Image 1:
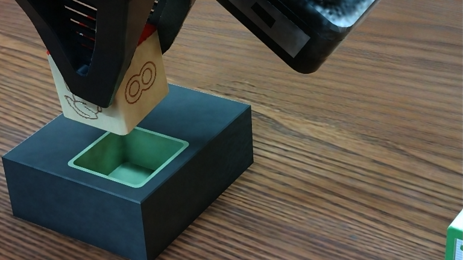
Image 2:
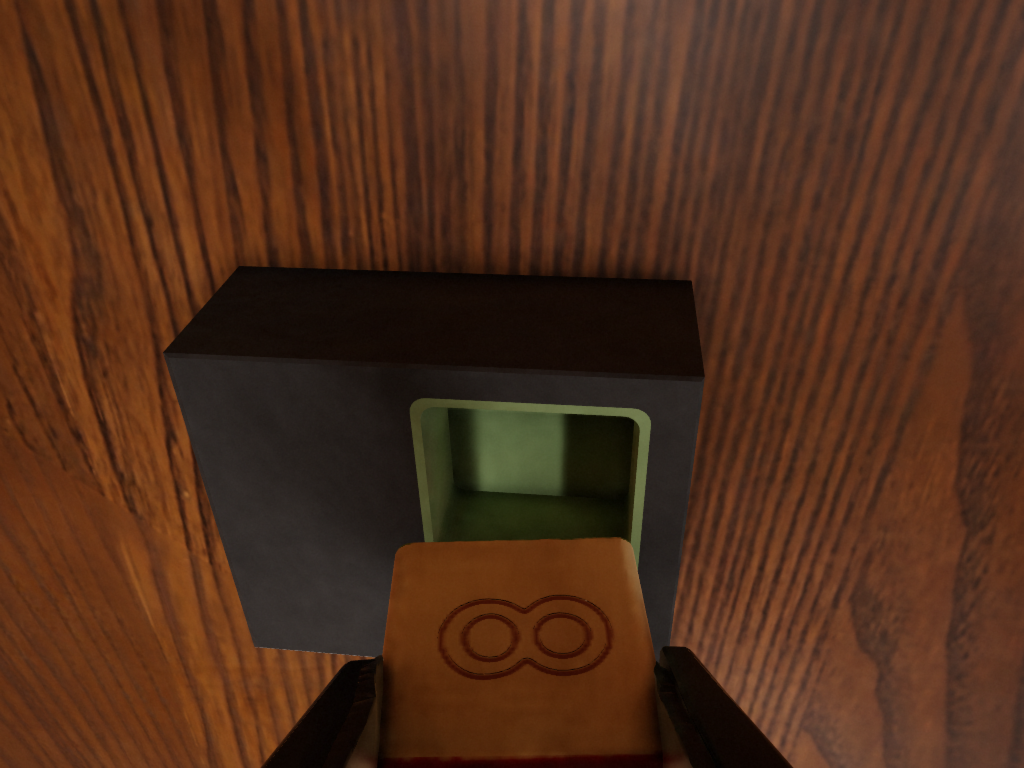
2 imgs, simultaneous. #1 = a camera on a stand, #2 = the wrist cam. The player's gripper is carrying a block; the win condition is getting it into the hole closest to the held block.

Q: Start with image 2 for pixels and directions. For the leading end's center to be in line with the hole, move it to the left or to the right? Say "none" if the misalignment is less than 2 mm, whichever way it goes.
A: none
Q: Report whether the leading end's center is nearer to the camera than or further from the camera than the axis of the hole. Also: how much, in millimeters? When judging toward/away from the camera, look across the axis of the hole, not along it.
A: Further, 2.6 mm
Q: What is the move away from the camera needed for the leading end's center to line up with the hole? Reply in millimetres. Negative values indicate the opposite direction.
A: -2.6
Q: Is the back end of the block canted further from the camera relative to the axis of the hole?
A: No
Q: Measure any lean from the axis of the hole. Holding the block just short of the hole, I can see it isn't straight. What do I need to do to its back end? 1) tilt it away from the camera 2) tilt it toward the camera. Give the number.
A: 1
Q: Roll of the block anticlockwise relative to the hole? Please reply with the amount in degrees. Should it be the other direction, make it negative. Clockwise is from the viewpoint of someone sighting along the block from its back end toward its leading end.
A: -0.5
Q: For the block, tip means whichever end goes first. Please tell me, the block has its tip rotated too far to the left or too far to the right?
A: Too far to the left.
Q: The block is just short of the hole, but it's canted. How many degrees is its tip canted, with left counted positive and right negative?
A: +8.0°
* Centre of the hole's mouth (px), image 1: [129, 153]
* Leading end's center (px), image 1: [117, 104]
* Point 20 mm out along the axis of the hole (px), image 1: [123, 109]
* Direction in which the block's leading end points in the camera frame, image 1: [0.11, 0.77, 0.63]
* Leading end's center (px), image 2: [515, 617]
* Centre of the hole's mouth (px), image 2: [529, 495]
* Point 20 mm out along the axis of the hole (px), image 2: [514, 594]
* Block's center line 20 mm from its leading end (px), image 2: [520, 754]
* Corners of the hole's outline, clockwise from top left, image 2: [418, 406], [640, 417], [628, 574], [435, 560]
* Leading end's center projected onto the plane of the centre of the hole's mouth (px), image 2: [531, 507]
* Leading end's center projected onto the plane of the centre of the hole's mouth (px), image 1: [123, 152]
